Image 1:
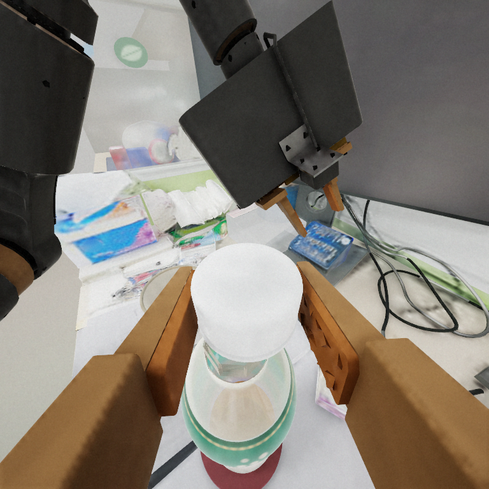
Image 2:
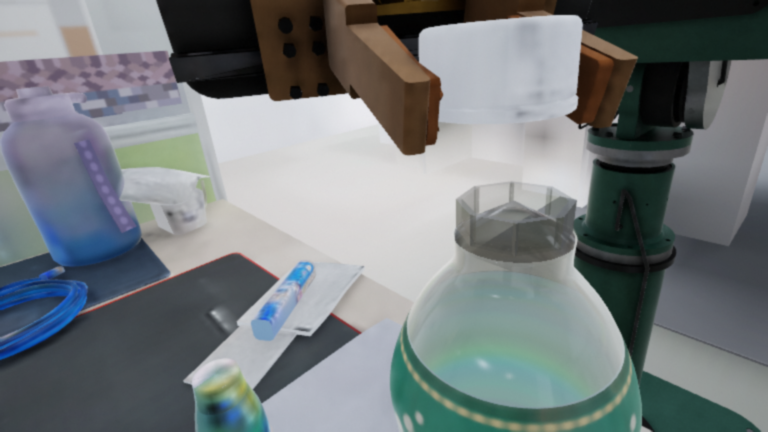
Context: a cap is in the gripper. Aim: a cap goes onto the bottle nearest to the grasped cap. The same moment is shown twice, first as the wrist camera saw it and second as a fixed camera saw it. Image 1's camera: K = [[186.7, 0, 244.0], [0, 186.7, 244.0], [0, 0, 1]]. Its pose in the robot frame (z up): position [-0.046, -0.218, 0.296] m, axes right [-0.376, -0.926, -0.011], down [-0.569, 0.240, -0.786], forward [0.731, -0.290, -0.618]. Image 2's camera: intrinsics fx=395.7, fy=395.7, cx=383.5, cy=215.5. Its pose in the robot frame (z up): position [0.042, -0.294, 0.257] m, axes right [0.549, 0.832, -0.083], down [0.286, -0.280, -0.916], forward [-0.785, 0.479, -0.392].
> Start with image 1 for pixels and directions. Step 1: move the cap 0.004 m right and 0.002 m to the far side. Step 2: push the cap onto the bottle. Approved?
No. That move goes the wrong way. Shift the cap 0.004 m left and 0.002 m to the far side. Then slide it straight on.
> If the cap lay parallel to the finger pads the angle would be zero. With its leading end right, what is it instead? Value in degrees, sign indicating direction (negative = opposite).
0.4
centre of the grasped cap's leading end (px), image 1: (247, 309)
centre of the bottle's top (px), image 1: (235, 334)
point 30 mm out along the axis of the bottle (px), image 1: (231, 283)
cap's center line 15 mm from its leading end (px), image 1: (246, 277)
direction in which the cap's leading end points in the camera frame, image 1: [0.02, 0.79, 0.62]
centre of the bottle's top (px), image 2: (514, 199)
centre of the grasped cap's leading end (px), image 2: (493, 110)
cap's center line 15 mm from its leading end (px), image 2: (496, 28)
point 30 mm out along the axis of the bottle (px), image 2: (521, 52)
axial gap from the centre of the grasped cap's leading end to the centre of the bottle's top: 0.020 m
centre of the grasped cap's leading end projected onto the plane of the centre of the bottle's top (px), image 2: (491, 200)
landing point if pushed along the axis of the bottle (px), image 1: (247, 338)
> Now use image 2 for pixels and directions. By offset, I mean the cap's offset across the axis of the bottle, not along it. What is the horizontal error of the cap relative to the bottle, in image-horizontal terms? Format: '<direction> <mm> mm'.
left 5 mm
